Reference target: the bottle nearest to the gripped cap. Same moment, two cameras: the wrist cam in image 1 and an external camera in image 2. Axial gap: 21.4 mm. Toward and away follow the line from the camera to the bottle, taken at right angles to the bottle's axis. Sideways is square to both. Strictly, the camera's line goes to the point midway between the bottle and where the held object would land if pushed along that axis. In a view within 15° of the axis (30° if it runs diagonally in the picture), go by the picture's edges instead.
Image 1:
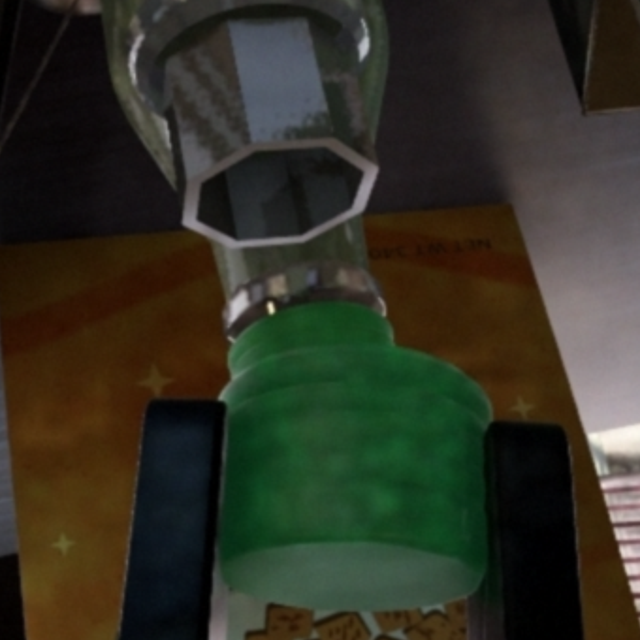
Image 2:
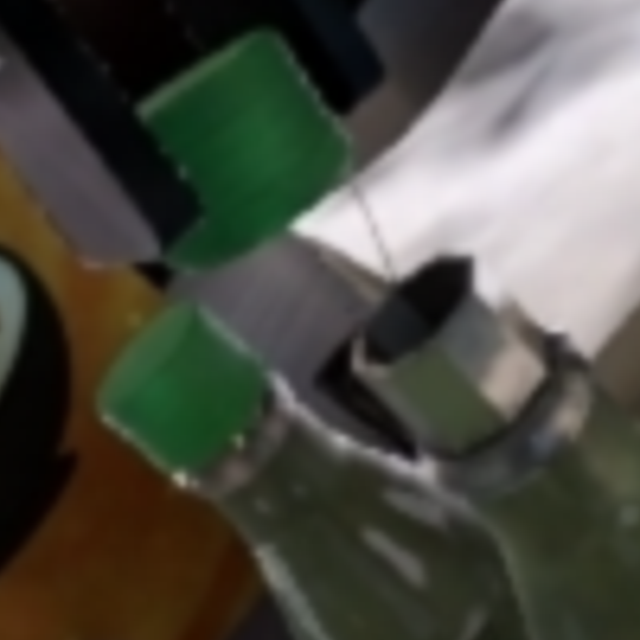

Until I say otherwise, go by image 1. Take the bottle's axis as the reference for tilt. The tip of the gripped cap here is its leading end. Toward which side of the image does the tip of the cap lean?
Right
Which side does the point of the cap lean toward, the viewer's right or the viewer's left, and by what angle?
The viewer's right, 12°
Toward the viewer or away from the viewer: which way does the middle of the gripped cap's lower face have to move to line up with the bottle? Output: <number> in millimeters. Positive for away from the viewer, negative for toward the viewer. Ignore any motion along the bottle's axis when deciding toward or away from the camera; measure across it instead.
-2.9
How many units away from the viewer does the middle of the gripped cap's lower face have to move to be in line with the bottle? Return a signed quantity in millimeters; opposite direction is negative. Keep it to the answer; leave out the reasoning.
-2.9
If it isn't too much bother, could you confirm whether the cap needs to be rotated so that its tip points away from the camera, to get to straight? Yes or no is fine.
No
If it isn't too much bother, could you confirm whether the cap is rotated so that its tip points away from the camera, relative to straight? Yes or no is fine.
Yes
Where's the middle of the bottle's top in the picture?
[279, 196]
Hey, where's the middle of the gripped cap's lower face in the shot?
[354, 394]
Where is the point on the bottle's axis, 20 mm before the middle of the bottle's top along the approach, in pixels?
[316, 376]
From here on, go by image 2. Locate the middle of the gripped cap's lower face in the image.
[266, 215]
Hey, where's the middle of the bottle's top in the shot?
[413, 312]
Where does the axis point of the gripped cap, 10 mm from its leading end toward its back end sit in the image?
[218, 144]
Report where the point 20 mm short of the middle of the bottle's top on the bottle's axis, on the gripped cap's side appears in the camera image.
[302, 198]
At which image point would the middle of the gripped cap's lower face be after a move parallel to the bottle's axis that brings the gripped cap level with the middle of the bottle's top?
[386, 334]
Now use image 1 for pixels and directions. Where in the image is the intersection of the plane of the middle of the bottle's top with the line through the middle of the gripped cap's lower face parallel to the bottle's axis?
[313, 204]
